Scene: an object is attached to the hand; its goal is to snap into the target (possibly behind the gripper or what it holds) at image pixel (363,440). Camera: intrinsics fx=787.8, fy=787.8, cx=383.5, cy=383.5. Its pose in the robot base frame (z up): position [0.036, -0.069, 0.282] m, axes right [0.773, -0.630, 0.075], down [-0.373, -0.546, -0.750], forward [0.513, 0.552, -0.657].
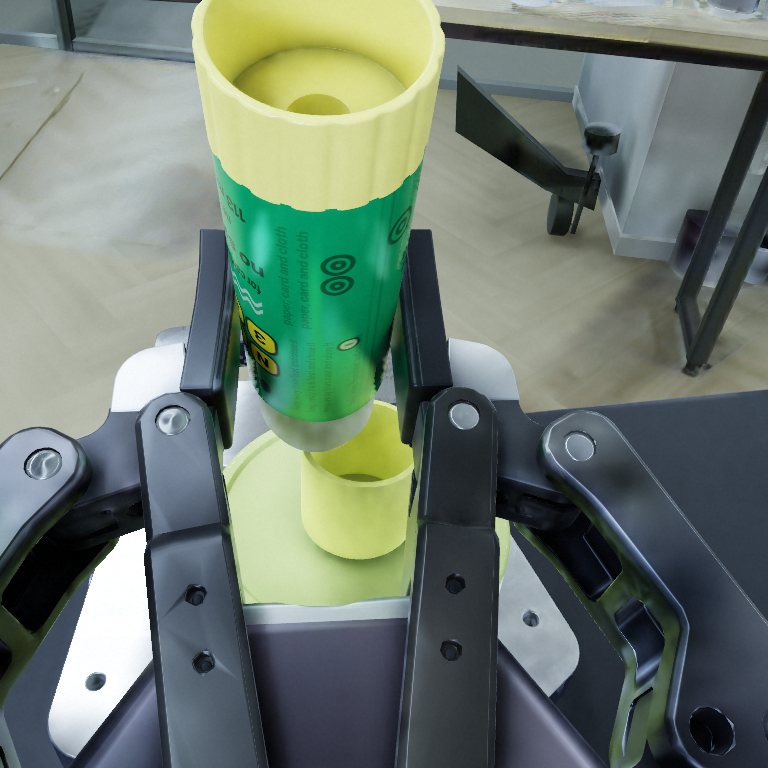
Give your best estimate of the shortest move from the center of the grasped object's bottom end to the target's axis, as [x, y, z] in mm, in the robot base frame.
[7.2, -10.0, 0.0]

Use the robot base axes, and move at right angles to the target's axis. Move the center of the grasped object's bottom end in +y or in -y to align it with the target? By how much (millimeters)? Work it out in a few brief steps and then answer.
Move right ≈ 11.9 mm, along [0.78, -0.63, 0.00]
Move away from the camera ≈ -3.2 mm, along [0.63, 0.78, 0.00]
y: 11.9 × -0.63 + -3.2 × 0.78 = -10.0 mm
So: -y, 10.0 mm

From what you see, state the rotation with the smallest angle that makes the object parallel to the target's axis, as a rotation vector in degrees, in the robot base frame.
[-18, 14, 0]

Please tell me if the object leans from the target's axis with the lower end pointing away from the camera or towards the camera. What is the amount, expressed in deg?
Away, 23 degrees

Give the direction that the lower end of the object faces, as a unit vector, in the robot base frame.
[0.24, 0.31, -0.92]

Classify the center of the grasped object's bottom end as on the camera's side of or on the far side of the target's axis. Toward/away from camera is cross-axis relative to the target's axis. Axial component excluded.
Far side

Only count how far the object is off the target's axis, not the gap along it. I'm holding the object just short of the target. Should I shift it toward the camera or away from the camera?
I should shift it toward the camera.

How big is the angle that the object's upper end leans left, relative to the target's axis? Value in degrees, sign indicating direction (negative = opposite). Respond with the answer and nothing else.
-1
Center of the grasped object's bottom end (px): [316, 405]
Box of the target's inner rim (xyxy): [307, 402, 419, 482]
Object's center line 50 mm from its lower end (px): [317, 295]
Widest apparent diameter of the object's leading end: 102 px
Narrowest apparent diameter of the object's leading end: 92 px
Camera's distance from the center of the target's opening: 19.6 cm
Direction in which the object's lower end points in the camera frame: [-0.08, 0.43, 0.90]
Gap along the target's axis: 7.9 mm
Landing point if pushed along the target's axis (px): [316, 428]
